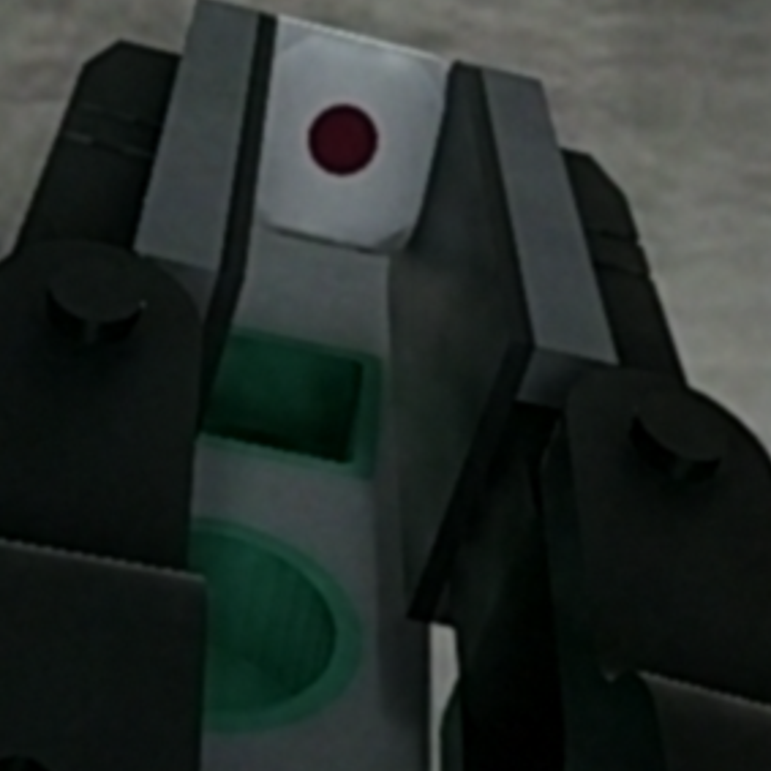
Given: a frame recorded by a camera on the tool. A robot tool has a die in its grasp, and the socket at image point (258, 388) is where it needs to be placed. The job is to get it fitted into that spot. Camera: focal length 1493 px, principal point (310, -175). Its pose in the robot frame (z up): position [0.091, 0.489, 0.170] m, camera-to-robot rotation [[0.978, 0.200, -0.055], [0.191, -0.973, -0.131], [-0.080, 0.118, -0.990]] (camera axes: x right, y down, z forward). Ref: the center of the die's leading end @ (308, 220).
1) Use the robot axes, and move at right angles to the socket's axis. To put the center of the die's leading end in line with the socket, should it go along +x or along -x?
-x

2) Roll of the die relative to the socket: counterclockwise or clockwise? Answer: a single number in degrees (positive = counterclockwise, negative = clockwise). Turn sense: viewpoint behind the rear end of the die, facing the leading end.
8

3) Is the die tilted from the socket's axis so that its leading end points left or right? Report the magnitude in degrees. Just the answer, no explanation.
Left, 3°

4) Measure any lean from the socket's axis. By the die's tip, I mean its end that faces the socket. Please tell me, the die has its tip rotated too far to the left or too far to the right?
Too far to the left.

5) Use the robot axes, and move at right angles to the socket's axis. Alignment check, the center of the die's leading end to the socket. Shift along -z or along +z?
-z

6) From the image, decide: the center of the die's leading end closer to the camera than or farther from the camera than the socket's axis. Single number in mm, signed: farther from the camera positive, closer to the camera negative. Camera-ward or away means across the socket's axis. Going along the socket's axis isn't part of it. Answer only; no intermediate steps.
-12

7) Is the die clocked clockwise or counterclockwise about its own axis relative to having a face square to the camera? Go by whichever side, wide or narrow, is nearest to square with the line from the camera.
Counterclockwise

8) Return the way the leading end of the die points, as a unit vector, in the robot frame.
[-0.04, -0.97, 0.23]

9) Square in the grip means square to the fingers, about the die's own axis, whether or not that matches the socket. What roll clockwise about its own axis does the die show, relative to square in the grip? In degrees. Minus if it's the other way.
-1

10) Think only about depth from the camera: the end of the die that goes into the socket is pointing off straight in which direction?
Toward the camera

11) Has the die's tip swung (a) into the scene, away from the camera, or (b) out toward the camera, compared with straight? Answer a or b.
b

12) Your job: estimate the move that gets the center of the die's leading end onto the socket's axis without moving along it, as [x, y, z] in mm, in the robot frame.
[-1.8, 0.0, -11.7]

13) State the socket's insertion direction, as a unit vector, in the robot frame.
[0.01, -1.00, 0.00]

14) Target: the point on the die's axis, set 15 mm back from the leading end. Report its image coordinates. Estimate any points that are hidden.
(351, 47)

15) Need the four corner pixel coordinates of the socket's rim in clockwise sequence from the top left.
(175, 321), (363, 361), (353, 465), (138, 419)

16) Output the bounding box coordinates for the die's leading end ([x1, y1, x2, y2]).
[213, 183, 414, 262]

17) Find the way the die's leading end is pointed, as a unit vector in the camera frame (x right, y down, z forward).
[-0.25, 0.96, -0.10]

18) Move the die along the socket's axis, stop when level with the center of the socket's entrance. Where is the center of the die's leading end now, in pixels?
(263, 459)

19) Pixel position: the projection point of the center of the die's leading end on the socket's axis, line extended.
(299, 168)

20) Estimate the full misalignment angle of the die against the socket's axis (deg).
14°
